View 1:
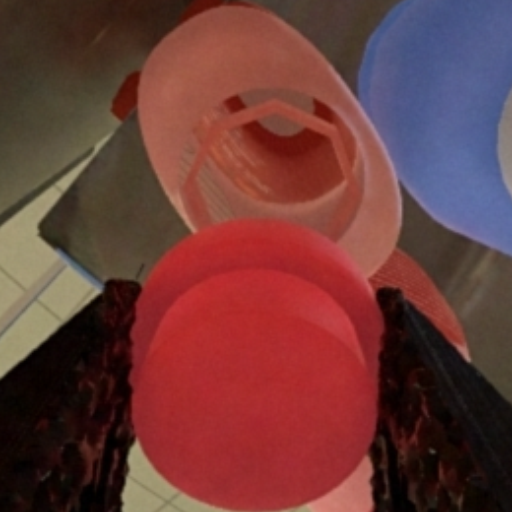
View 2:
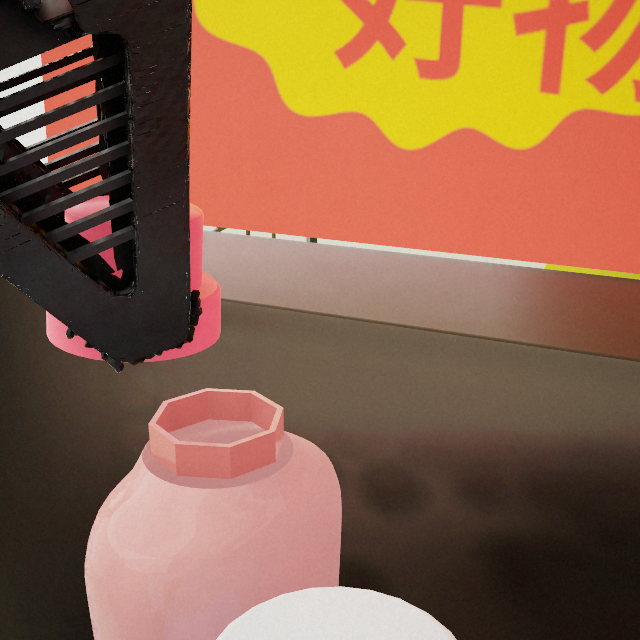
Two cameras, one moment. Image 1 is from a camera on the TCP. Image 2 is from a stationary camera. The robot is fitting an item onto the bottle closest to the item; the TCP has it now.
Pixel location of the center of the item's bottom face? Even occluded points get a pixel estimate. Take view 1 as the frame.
x=257, y=335
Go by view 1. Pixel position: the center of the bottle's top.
x=271, y=191
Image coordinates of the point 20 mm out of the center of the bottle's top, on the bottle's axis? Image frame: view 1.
x=271, y=226
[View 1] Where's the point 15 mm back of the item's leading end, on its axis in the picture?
x=255, y=378
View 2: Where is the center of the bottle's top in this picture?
x=217, y=415
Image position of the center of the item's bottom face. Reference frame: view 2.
x=135, y=330
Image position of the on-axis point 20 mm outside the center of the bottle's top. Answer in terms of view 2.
x=214, y=333
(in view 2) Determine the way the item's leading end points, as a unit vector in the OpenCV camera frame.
[-0.07, 0.94, 0.33]
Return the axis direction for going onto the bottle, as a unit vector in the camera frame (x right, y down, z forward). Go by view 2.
[0.00, 0.94, 0.34]
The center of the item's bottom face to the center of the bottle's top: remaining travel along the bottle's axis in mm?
21.9 mm
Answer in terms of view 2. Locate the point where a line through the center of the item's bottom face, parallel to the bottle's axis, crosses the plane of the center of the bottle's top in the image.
x=142, y=421
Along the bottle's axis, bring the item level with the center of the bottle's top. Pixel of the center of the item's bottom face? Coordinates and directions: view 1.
x=259, y=281
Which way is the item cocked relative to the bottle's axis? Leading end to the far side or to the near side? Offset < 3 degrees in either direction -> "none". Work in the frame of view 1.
far side
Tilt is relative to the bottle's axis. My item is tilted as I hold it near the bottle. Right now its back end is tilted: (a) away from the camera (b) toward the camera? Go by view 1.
b
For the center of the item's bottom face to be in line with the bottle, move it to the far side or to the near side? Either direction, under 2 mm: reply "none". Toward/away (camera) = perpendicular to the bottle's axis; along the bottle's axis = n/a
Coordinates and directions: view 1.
near side
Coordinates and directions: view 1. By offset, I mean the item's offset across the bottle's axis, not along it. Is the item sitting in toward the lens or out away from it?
out
